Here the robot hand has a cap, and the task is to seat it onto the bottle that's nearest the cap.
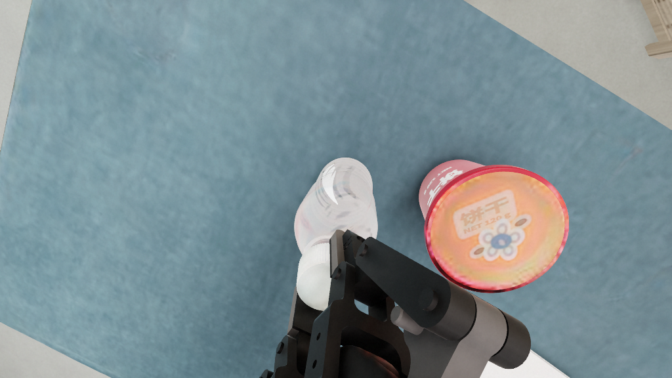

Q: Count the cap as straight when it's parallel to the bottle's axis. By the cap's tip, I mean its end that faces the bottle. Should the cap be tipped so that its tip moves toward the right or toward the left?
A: Its tip should move toward the right.

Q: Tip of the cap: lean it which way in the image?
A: Right

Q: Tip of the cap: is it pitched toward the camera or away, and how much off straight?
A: Toward, 5°

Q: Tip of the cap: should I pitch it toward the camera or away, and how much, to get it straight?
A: Away, 5°
